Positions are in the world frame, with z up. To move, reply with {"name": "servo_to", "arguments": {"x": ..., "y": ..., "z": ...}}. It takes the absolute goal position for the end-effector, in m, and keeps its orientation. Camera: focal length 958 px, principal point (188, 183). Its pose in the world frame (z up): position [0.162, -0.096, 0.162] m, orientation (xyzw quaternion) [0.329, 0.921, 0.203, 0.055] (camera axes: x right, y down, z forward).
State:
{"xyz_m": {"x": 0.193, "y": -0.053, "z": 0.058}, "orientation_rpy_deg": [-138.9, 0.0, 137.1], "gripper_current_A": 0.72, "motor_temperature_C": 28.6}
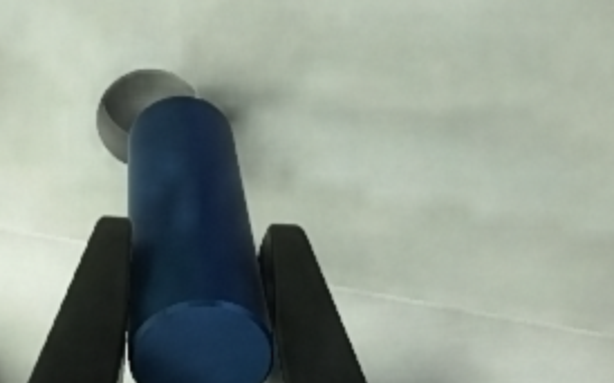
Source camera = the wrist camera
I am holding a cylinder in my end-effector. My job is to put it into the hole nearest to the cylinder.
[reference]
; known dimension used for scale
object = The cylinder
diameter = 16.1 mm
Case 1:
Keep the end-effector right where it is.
{"name": "servo_to", "arguments": {"x": 0.193, "y": -0.053, "z": 0.058}}
